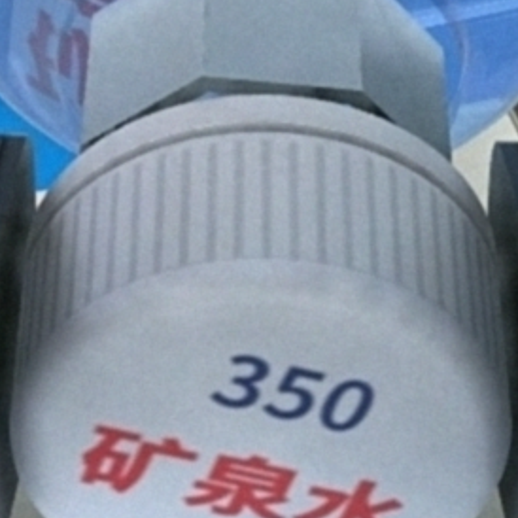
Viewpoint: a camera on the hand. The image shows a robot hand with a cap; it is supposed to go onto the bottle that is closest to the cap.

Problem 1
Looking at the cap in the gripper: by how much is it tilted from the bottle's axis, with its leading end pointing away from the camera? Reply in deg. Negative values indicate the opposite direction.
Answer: 3

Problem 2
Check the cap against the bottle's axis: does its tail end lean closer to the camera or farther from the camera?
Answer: closer

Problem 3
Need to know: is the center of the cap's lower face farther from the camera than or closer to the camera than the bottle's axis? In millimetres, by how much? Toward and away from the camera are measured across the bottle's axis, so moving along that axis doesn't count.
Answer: 3.3 mm farther

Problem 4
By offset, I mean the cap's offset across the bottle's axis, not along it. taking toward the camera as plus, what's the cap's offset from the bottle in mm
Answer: -3.3 mm

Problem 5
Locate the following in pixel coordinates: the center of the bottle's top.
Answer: (260, 215)

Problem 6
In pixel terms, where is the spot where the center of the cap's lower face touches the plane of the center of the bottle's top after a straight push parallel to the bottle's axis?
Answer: (261, 246)

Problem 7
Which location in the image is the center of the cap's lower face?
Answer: (260, 270)

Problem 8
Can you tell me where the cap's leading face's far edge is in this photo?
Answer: (260, 426)

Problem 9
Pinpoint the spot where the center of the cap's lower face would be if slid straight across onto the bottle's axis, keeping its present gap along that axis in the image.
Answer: (259, 238)

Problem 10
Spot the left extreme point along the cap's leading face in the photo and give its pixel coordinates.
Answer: (25, 270)

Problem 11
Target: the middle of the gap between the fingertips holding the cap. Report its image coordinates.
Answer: (260, 298)

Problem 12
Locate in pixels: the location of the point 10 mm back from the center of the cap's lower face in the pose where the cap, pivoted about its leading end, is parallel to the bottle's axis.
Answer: (260, 383)

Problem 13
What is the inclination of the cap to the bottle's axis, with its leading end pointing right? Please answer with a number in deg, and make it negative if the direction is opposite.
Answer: 0

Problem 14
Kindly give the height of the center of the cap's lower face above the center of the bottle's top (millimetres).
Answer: 2.2
